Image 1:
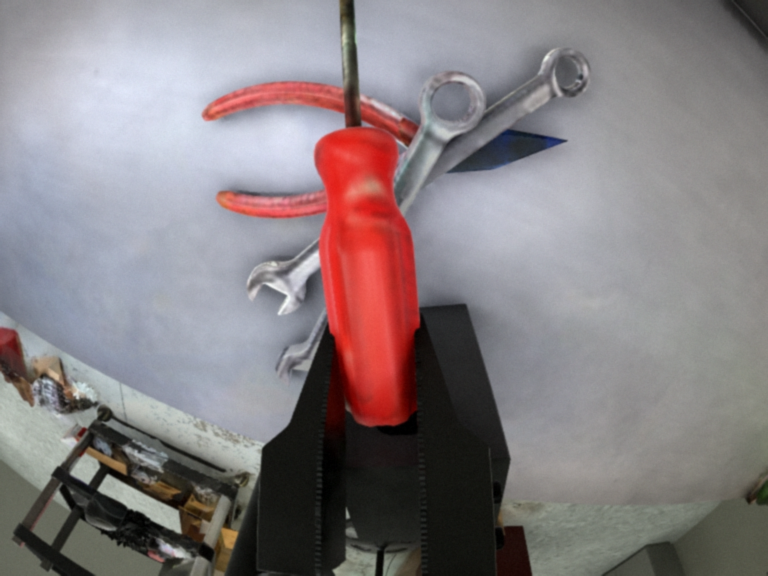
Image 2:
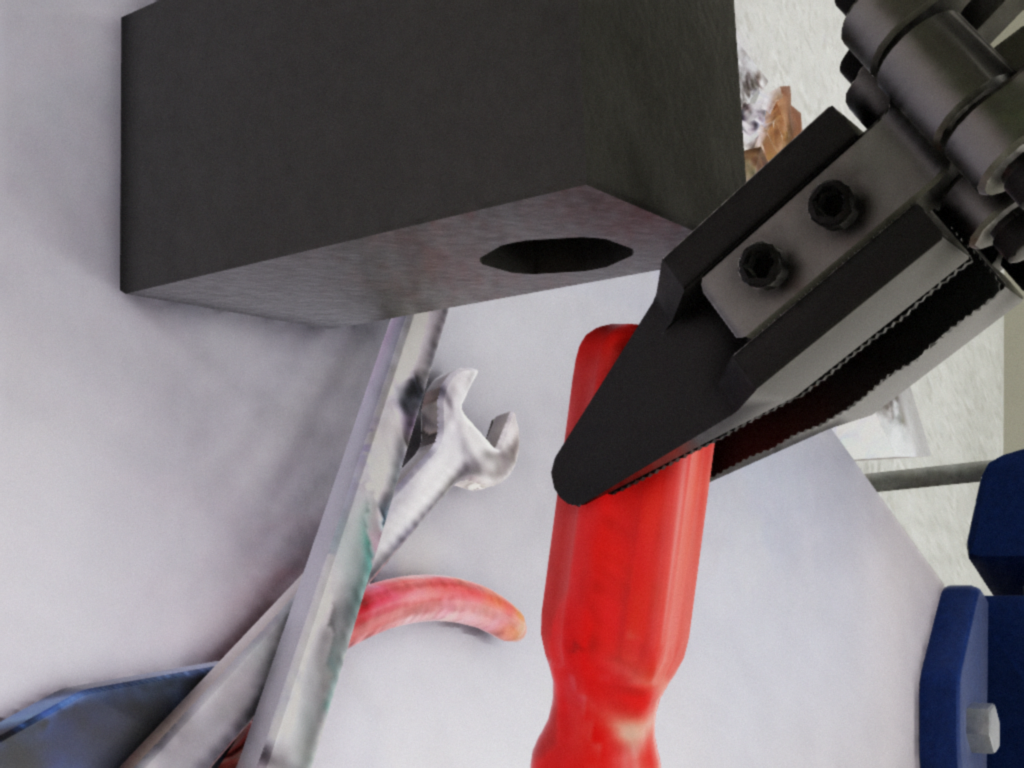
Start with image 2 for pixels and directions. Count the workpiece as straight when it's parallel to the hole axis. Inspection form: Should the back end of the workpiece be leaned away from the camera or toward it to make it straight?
The back end should be leaned 6.2° toward the camera.

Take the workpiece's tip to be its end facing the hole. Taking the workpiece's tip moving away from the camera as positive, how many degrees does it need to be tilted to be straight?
6.2°

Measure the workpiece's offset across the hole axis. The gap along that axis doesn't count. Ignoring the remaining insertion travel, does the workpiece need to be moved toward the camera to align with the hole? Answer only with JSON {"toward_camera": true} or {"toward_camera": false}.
{"toward_camera": false}

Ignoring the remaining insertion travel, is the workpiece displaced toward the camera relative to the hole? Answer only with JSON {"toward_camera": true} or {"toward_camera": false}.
{"toward_camera": true}

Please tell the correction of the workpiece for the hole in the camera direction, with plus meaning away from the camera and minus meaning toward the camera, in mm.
+3 mm

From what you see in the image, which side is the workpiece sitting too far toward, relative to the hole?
The right

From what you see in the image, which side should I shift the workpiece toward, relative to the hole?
The left

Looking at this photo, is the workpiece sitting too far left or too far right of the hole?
It's sitting too far right.

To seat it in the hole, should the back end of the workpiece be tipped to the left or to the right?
right
